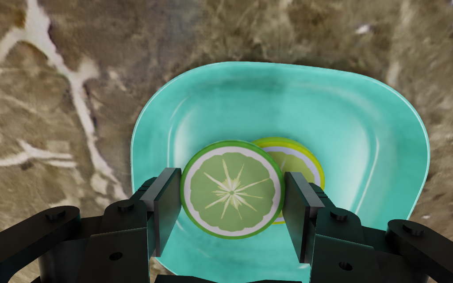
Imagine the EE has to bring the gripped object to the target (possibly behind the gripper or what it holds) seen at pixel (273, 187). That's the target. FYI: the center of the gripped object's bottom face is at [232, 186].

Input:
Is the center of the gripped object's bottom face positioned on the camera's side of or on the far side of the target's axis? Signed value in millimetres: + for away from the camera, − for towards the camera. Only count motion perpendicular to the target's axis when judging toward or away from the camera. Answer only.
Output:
-4.5

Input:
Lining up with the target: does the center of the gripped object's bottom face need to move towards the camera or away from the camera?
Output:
away

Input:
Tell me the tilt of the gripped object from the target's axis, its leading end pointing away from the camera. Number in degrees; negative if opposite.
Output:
12

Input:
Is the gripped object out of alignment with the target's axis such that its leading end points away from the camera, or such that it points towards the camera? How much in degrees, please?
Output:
away, 12°

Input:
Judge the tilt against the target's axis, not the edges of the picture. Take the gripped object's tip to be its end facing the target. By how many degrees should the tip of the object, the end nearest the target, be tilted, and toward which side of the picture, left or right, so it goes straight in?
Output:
2° to the right

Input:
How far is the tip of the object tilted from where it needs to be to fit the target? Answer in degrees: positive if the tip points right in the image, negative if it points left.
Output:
-2°

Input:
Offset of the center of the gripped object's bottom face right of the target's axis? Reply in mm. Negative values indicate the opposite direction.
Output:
-21.0

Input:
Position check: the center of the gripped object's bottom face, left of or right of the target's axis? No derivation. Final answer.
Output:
left
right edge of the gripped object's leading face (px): [281, 184]
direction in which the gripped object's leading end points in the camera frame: [0.05, -0.23, 0.97]
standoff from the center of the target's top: 5.1 mm
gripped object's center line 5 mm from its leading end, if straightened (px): [231, 192]
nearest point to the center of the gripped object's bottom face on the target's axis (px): [274, 192]
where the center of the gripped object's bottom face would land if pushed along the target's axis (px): [232, 180]
